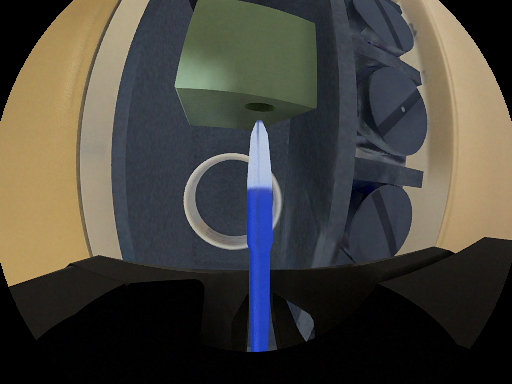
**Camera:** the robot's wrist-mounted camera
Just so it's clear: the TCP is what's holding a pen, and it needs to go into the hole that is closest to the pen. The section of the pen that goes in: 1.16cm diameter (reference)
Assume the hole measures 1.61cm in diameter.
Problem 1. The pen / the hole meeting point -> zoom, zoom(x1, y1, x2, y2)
zoom(200, 50, 330, 180)
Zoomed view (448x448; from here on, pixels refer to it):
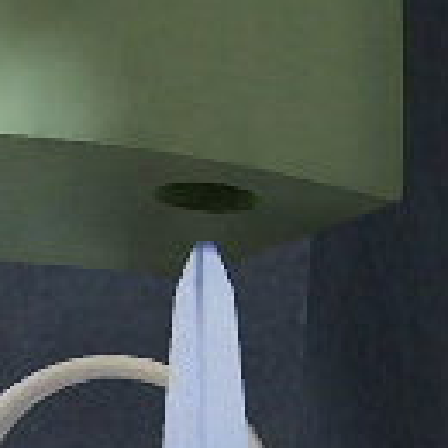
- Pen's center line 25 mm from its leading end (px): (205, 406)
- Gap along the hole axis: 6.7 mm
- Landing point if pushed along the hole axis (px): (207, 202)
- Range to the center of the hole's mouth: 9.5 cm
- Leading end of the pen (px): (204, 245)
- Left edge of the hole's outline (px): (151, 194)
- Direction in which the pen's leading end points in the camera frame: [0.00, -0.99, 0.11]
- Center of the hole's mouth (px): (206, 198)

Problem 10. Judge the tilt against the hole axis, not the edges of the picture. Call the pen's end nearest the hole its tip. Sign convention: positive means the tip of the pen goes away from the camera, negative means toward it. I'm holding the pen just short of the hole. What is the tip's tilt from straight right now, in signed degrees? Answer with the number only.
17

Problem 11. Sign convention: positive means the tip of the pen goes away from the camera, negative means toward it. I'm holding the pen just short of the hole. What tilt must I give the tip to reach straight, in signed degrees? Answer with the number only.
-17

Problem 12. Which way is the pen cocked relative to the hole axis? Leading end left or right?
Left

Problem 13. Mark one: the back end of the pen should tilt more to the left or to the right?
left
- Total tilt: 17 degrees
